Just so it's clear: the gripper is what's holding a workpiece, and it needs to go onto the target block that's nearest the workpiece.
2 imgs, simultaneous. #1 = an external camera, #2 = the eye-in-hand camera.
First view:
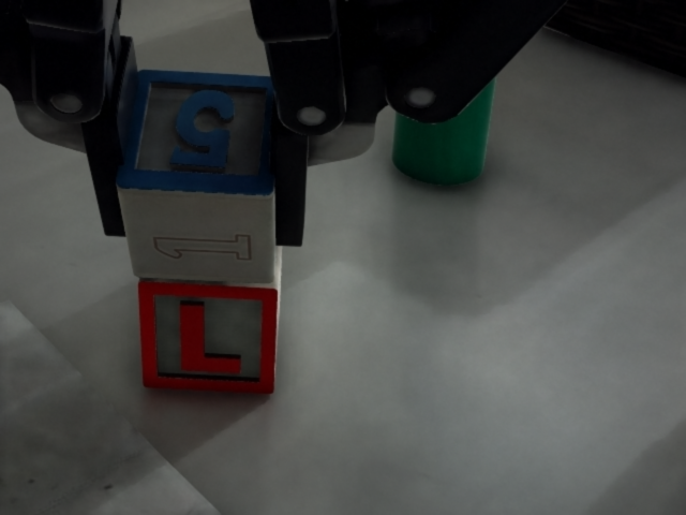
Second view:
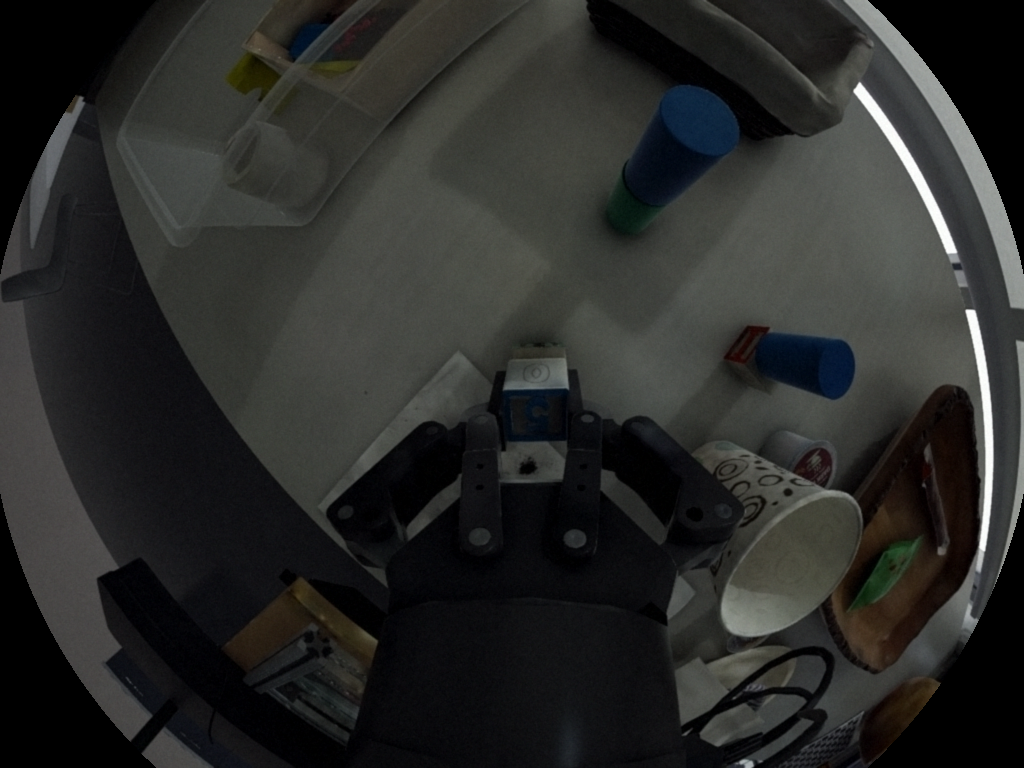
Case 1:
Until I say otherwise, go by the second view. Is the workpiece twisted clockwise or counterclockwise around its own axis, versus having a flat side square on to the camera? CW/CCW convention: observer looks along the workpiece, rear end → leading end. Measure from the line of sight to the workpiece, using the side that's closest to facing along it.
Counterclockwise
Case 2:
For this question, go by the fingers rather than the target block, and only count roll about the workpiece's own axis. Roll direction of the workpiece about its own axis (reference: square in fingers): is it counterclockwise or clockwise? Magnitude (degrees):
Clockwise, 0.3 degrees
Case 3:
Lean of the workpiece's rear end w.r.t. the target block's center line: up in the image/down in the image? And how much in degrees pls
Down, 21.3 degrees
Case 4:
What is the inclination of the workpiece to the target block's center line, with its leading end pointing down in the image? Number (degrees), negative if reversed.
-21.3
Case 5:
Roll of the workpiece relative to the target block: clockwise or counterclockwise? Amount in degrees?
Clockwise, 0.8 degrees
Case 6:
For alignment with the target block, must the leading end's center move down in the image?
No
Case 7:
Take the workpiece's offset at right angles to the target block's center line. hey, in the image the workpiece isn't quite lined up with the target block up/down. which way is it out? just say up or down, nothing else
down
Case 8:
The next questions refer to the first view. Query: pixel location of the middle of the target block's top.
(214, 245)
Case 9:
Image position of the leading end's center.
(210, 222)
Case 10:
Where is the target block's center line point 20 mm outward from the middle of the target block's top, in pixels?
(214, 165)
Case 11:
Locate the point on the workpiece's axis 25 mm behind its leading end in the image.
(204, 146)
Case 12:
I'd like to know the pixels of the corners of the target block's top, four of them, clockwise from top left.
(156, 205), (284, 212), (278, 288), (137, 281)
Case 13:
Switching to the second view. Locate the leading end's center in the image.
(538, 383)
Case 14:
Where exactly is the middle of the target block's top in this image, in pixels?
(539, 374)
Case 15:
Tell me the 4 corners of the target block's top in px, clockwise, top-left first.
(511, 348), (565, 346), (567, 401), (513, 402)
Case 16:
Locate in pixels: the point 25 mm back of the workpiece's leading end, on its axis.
(537, 412)
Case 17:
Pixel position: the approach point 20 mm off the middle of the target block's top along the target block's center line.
(538, 381)
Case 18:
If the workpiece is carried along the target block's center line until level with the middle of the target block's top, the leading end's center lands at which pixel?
(538, 381)
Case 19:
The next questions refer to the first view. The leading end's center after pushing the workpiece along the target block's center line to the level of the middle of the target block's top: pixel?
(210, 253)
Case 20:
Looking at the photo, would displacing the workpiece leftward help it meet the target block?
No
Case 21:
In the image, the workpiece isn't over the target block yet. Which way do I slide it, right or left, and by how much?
Right, 0.9 mm
